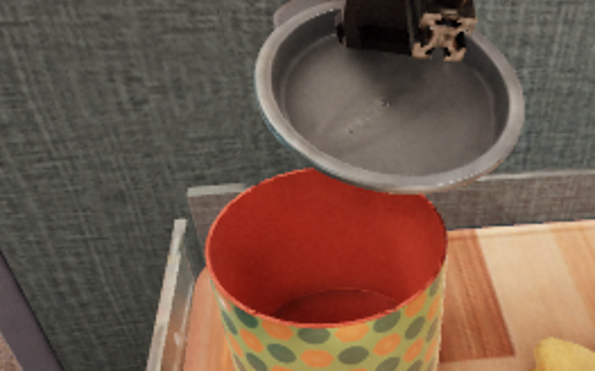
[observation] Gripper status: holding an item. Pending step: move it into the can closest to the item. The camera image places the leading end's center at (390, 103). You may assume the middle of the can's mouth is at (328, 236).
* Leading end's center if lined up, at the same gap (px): (320, 139)
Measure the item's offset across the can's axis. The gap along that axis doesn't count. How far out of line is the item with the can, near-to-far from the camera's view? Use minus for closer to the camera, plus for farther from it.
+16.0 mm
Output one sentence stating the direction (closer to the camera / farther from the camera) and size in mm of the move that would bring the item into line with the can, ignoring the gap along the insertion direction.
Move it 16.0 mm closer to the camera.
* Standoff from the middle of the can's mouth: 29.7 mm
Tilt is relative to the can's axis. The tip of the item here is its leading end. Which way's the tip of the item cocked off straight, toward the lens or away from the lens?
Away
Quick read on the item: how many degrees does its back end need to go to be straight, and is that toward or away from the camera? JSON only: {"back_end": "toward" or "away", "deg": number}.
{"back_end": "away", "deg": 14}
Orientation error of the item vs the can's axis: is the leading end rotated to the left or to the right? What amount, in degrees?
7 degrees left
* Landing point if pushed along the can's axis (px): (390, 196)
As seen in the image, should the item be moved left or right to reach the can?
Left
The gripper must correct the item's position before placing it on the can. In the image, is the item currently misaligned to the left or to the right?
To the right
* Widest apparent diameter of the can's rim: 236 px
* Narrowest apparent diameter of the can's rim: 155 px
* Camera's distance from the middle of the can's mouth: 17.1 cm
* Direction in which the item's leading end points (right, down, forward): [-0.17, 0.52, 0.84]
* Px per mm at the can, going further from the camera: 2.5
